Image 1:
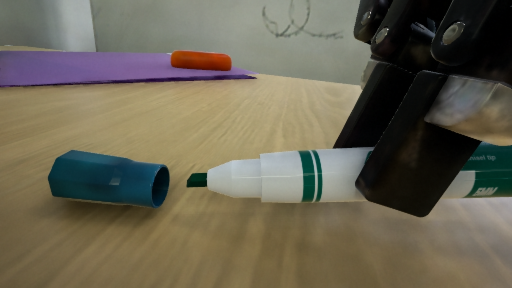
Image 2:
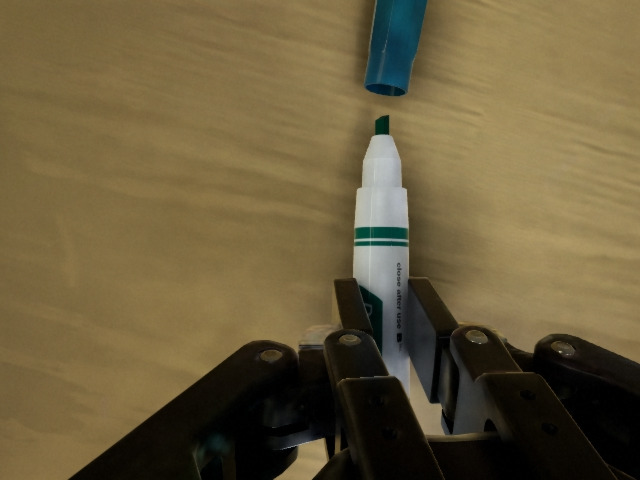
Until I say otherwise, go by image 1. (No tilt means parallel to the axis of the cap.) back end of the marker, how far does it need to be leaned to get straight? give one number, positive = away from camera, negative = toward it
-4°
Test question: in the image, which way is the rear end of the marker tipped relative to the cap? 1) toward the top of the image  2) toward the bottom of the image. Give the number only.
1
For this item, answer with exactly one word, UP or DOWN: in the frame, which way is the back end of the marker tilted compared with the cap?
UP
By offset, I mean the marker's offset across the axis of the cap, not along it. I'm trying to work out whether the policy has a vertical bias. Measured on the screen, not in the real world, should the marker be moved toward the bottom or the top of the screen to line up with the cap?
Bottom
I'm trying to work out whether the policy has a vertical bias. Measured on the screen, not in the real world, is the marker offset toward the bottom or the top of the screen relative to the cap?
Top
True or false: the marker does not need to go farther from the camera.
False
